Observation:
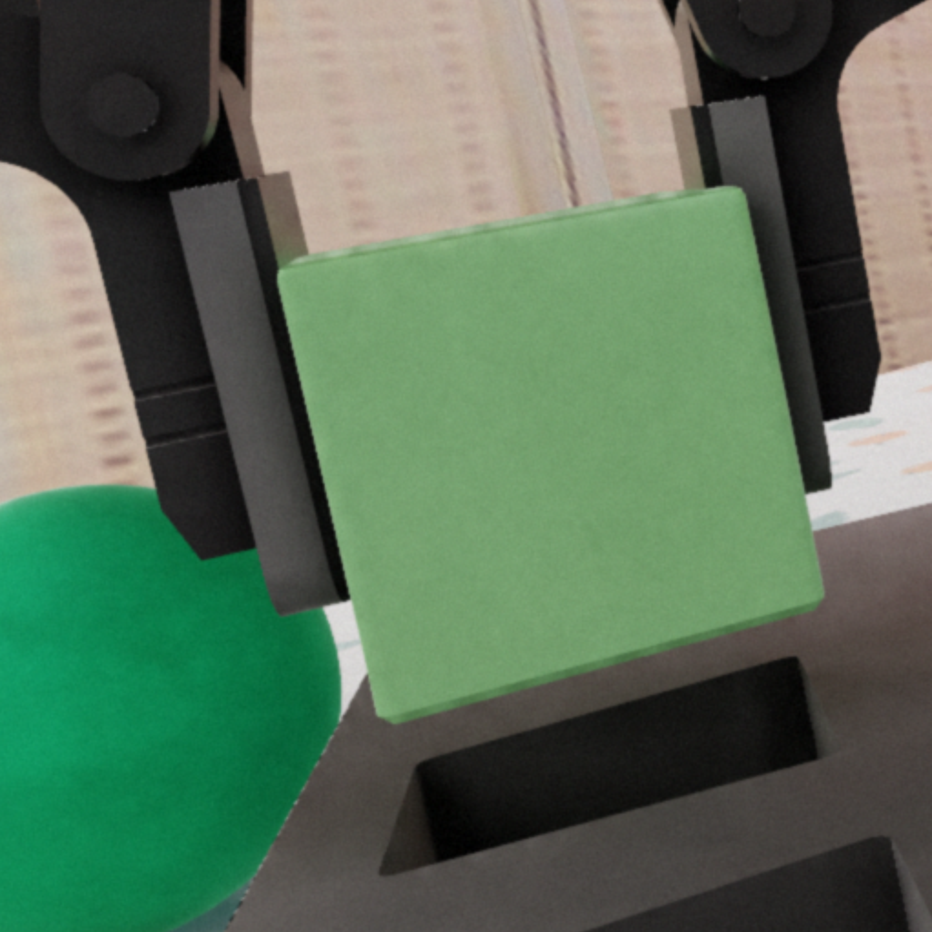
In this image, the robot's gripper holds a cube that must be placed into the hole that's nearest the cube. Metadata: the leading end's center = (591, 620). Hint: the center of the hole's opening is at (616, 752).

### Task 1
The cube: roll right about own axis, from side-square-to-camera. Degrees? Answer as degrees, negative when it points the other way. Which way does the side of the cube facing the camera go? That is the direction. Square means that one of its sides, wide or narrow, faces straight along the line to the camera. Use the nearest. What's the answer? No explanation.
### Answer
+4
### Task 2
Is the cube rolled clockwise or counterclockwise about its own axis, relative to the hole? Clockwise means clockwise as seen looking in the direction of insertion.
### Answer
Counterclockwise
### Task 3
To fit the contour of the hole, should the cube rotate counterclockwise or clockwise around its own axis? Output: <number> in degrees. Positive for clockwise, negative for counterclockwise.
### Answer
+6
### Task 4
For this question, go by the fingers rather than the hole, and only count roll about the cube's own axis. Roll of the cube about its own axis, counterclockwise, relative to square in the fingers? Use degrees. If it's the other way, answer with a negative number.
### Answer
+5
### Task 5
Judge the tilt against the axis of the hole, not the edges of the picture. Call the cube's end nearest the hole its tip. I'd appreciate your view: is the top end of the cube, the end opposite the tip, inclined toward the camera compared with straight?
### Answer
Yes
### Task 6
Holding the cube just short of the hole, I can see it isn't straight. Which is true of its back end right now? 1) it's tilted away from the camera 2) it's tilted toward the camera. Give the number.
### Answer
2
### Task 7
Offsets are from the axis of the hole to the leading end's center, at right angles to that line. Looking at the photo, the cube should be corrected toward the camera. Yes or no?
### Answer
Yes
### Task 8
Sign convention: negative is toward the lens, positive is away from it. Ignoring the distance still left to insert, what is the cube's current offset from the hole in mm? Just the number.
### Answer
1.8
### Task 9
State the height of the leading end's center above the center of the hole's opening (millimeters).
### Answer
12.4
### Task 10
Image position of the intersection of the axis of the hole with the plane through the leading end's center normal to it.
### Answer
(589, 624)
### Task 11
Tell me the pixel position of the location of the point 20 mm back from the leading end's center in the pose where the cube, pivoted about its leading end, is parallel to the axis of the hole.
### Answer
(546, 412)
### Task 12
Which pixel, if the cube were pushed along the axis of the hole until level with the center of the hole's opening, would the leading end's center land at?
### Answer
(618, 746)
